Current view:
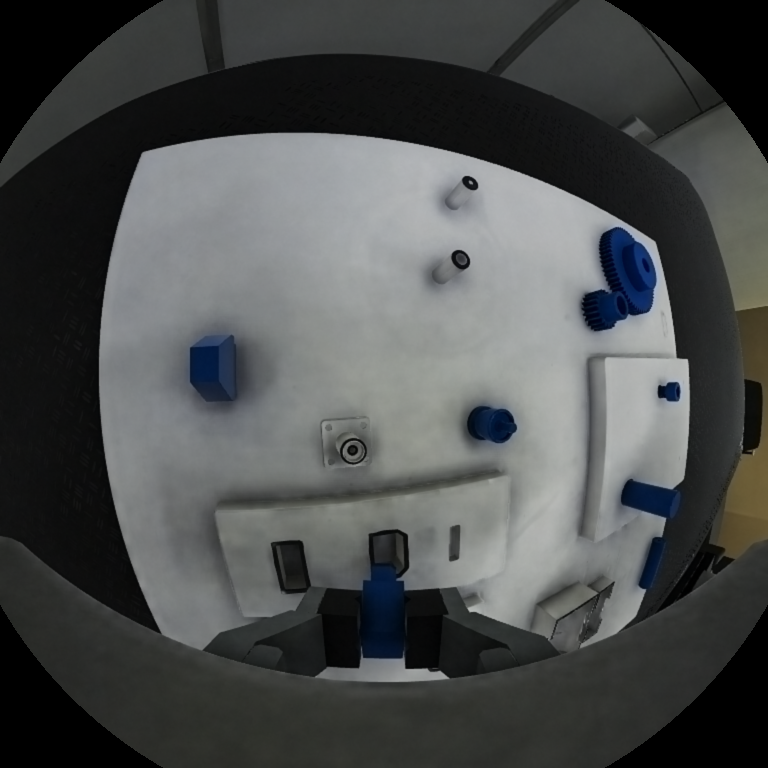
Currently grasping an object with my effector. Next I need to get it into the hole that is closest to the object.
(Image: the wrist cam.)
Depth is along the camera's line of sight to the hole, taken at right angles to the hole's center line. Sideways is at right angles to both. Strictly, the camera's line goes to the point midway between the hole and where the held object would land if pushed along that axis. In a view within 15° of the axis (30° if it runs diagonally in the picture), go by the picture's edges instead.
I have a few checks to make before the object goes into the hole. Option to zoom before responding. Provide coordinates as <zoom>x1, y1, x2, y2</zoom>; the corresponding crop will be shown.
<zoom>310, 510, 470, 670</zoom>
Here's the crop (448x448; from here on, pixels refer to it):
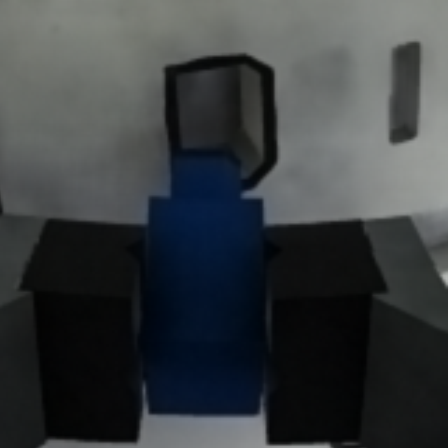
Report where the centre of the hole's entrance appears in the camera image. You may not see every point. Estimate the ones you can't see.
(222, 129)
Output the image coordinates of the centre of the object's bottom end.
(207, 190)
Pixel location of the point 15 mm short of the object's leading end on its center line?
(205, 292)
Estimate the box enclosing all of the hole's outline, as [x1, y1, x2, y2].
[176, 65, 265, 192]
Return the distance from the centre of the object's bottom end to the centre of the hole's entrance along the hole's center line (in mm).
13.2
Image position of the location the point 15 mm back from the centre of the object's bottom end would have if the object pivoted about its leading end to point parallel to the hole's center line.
(242, 262)
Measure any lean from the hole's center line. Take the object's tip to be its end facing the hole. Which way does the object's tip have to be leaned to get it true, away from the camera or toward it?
Away
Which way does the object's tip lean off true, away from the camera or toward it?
Toward
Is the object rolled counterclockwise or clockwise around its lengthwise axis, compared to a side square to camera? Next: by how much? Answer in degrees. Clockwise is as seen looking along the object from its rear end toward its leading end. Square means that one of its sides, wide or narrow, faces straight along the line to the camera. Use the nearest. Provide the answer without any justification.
0 deg
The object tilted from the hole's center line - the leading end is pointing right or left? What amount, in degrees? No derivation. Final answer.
21 deg right
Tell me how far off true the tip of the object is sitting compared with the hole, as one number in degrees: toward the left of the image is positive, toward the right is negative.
-21°
